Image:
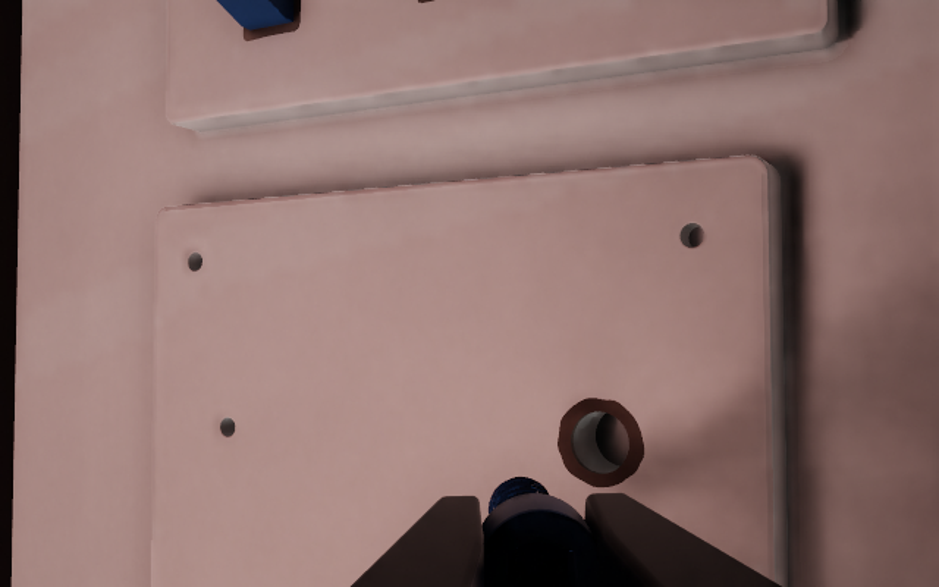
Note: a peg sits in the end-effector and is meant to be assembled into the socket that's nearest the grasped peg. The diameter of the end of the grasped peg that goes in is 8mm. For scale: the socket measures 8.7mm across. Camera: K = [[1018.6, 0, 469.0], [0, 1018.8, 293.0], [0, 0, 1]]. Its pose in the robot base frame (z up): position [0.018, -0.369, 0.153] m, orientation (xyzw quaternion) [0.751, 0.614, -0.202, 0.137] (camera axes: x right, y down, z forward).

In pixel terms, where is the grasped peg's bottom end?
[520, 507]
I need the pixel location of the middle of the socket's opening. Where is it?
[599, 442]
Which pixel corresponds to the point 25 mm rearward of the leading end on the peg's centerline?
[537, 564]
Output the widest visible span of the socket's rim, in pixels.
63 px
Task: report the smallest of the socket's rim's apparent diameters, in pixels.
57 px
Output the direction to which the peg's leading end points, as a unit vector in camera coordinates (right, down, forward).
[-0.02, -0.02, 1.00]
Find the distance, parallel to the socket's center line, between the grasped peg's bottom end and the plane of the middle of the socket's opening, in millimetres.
20.1 mm
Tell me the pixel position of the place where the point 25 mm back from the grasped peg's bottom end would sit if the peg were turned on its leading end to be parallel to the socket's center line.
[417, 542]
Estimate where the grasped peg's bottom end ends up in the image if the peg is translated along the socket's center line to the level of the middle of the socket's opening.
[579, 487]
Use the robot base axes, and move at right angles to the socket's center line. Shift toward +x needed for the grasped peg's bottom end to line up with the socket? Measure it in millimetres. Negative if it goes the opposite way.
-5.8
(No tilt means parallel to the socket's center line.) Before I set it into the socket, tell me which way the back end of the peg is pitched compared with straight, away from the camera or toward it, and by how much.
Toward the camera by 27°
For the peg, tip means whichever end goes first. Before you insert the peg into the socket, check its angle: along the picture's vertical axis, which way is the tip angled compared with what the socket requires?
Up
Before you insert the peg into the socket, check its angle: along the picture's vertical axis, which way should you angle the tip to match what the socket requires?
Down
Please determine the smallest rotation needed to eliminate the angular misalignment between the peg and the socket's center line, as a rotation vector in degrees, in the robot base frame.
[28, -9, 0]
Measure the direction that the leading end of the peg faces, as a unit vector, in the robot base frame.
[-0.16, -0.47, -0.87]
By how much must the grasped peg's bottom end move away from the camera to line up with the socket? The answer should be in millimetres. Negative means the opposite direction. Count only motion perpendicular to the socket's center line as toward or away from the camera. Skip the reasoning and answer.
-4.9
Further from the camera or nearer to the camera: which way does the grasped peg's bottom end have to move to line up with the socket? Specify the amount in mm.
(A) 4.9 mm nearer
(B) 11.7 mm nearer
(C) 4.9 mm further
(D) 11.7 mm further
A
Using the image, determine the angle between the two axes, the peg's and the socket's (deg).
30°
